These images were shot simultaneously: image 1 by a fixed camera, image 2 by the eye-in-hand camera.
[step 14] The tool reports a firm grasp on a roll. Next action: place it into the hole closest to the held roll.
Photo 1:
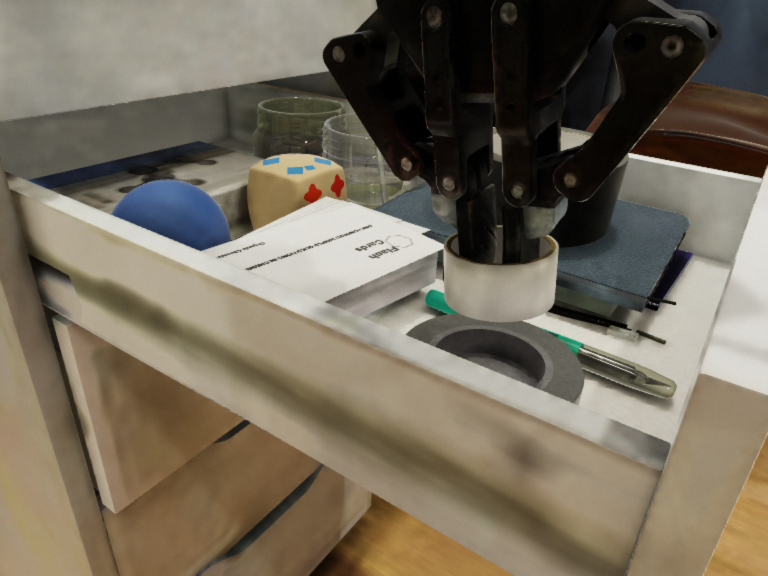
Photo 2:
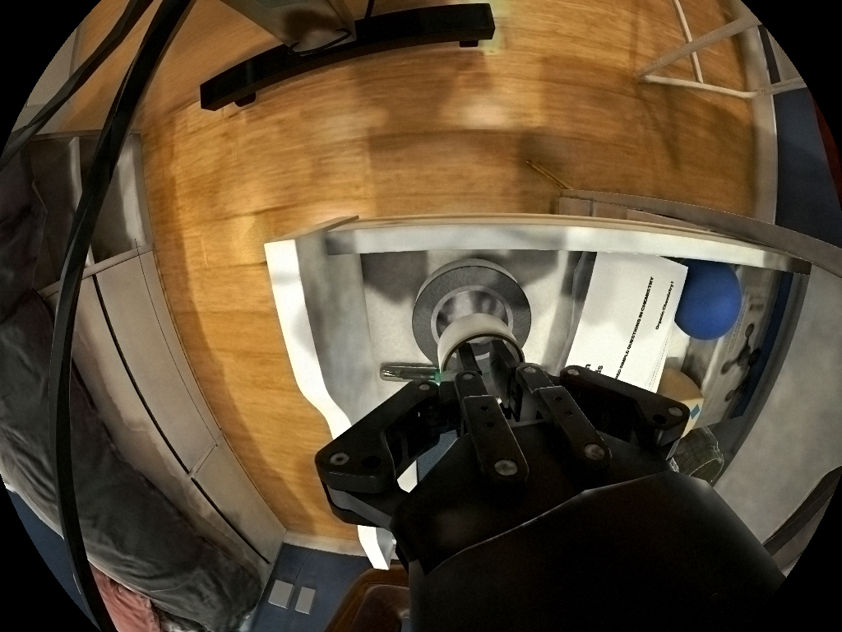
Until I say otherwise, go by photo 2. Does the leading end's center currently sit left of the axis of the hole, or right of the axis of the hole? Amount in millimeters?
0.0 mm

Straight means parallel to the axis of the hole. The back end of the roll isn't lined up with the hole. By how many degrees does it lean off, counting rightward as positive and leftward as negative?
+5.9°

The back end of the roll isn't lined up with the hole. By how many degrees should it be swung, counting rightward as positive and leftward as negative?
-5.9°
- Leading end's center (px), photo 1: (498, 296)
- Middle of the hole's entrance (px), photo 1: (488, 358)
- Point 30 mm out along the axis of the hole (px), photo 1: (497, 299)
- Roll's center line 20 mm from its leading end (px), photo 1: (499, 251)
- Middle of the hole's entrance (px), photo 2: (472, 325)
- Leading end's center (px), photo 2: (476, 349)
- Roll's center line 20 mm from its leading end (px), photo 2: (482, 367)
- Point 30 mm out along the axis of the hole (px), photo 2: (475, 347)
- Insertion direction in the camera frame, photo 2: [0.08, -0.40, 0.91]
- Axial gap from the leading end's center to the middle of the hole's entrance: 31.1 mm
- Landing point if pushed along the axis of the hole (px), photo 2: (472, 326)
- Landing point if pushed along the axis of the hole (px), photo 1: (489, 357)
